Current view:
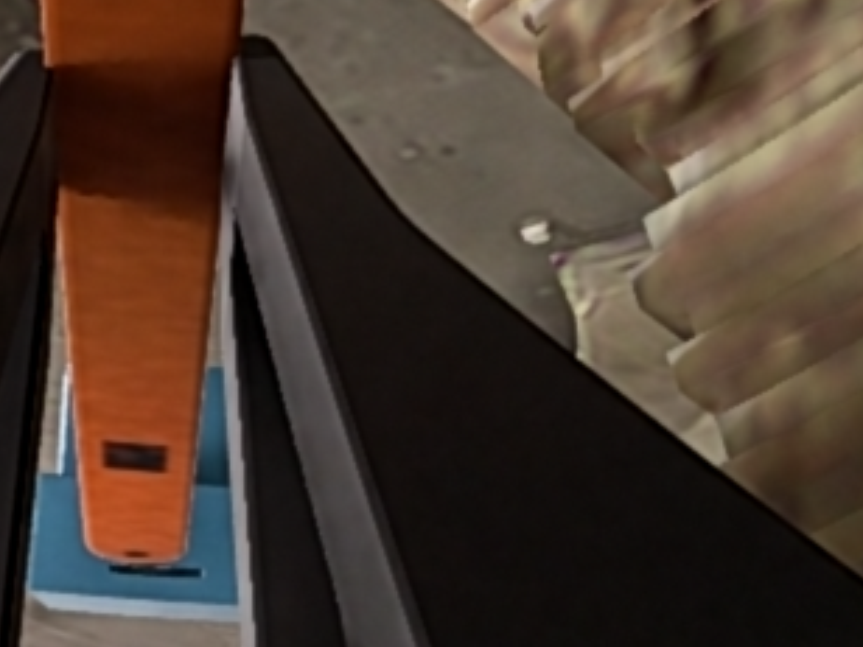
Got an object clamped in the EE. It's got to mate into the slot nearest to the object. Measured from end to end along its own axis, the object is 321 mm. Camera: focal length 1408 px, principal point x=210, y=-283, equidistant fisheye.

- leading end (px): x=135, y=560
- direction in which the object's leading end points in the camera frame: [-0.05, 0.77, 0.64]
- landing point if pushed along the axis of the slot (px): x=141, y=573
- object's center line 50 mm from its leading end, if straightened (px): x=114, y=511
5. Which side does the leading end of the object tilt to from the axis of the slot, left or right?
left
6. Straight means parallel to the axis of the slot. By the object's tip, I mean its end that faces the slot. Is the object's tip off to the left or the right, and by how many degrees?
The left, 2.8°
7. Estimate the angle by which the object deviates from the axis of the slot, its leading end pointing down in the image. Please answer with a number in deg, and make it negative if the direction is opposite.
9.1
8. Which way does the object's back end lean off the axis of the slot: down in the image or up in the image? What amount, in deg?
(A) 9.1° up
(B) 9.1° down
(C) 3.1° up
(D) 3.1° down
A
